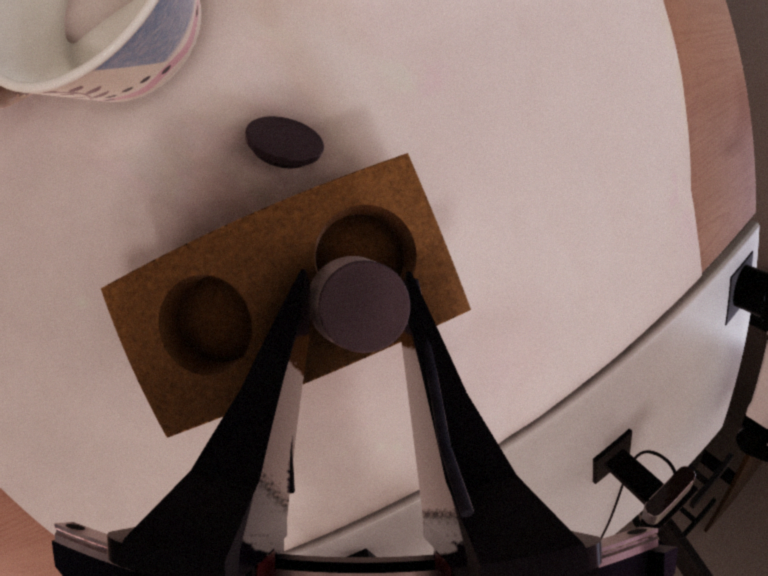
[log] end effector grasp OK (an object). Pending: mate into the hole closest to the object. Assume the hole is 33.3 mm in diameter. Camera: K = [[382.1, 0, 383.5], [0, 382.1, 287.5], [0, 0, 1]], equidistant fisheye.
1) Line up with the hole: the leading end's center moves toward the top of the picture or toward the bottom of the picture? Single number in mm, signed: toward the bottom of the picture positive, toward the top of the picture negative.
-14.8
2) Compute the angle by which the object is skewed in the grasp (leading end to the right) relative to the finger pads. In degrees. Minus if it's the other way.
-6
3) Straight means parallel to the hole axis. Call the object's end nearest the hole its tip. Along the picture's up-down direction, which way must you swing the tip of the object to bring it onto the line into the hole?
Upward
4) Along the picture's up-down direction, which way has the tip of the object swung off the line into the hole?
Downward
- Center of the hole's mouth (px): (366, 255)
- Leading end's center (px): (352, 301)
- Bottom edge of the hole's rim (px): (366, 307)
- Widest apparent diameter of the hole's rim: 103 px
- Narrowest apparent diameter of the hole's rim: 101 px
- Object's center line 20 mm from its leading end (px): (358, 304)
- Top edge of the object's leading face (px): (352, 255)
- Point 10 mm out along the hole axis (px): (369, 254)
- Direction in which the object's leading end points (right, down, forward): [-0.16, 0.00, 0.99]
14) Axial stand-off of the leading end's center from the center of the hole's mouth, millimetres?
Can't tell exactly from nearly end-on: probably 0 to 10 mm. A side view would settle it.
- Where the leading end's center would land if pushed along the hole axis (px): (352, 301)
